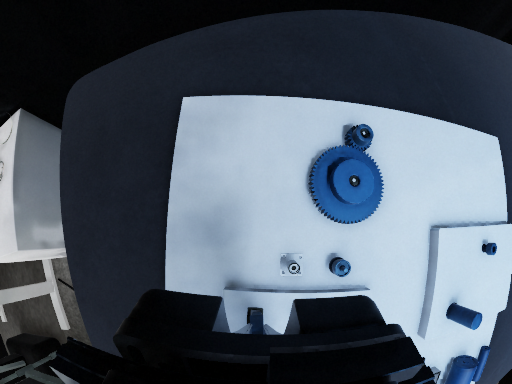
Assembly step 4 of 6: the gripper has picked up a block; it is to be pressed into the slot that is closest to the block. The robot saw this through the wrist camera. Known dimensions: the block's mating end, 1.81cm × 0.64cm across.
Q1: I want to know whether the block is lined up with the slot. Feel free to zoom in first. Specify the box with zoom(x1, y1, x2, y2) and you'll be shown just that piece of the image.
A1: zoom(210, 270, 310, 370)
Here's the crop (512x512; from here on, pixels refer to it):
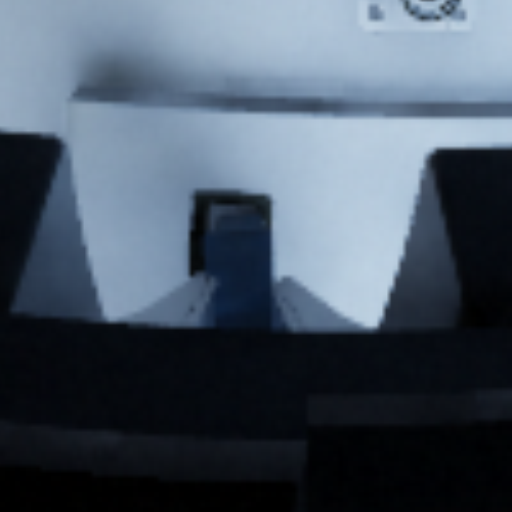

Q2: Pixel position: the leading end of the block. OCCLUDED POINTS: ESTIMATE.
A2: (244, 267)

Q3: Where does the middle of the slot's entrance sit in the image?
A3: (229, 262)

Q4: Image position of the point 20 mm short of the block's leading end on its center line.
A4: (242, 326)

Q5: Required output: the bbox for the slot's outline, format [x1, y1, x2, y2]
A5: [200, 203, 257, 319]

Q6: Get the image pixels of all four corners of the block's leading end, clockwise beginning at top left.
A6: (218, 214), (262, 211), (270, 317), (227, 320)

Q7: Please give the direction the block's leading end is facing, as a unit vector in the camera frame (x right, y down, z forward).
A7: [0.02, 0.14, 0.99]

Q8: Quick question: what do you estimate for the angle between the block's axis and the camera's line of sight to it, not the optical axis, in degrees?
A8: 25 deg

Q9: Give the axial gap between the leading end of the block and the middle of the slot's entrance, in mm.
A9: 1.0 mm

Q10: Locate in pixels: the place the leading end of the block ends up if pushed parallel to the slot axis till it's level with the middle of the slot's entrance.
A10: (244, 264)

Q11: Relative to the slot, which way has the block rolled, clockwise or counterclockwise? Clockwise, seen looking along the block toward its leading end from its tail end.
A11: Counterclockwise

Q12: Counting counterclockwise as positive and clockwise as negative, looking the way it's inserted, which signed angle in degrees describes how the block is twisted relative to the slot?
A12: 7°

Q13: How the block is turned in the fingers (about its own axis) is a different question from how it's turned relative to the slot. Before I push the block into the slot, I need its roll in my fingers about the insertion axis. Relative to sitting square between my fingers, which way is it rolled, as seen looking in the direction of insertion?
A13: Counterclockwise

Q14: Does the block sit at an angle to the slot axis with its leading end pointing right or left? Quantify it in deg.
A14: Left, 1 deg

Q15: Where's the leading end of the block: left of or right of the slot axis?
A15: Right

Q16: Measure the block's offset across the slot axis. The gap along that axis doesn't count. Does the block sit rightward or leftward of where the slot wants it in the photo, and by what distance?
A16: Rightward, 2.4 mm

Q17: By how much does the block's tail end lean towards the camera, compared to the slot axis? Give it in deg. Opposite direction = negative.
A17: 0

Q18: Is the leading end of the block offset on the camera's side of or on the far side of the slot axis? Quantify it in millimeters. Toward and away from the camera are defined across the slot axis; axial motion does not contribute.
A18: Far side, 0.1 mm
